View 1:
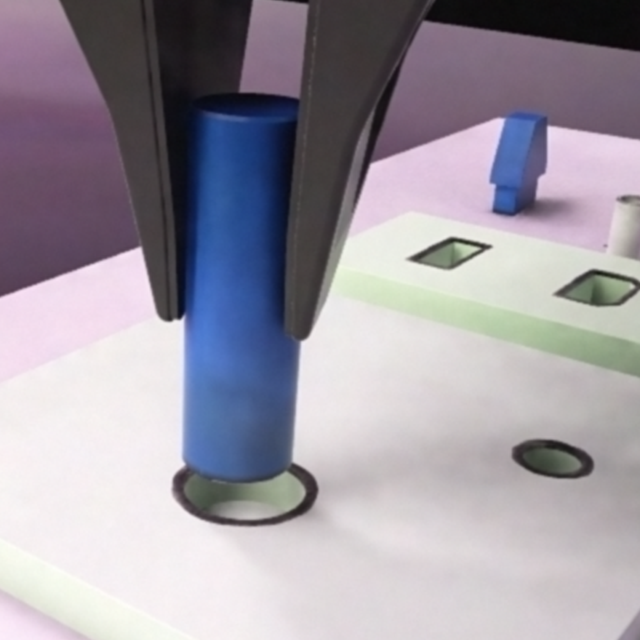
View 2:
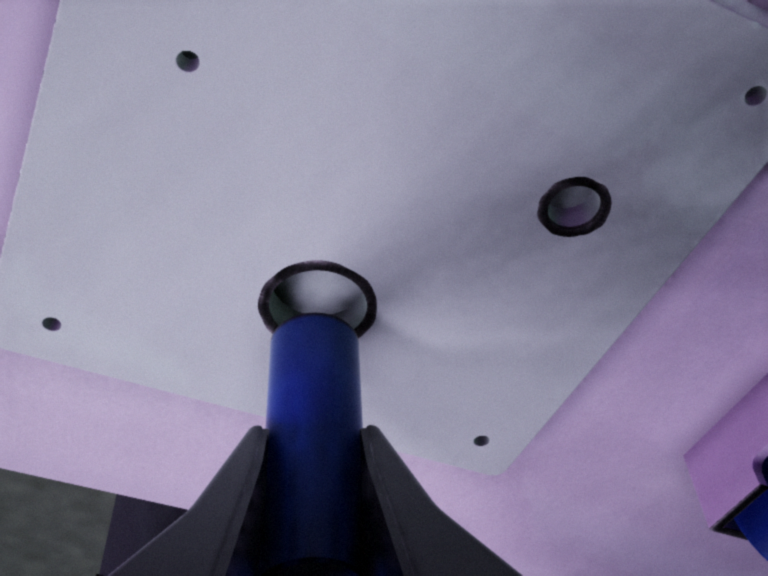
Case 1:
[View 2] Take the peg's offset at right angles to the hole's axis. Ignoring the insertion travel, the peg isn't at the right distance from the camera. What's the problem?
It's too far from the camera.

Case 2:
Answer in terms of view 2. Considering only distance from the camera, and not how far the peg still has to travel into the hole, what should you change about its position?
Move it closer to the camera

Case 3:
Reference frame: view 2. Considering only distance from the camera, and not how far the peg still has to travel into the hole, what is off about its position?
It is too far from the camera
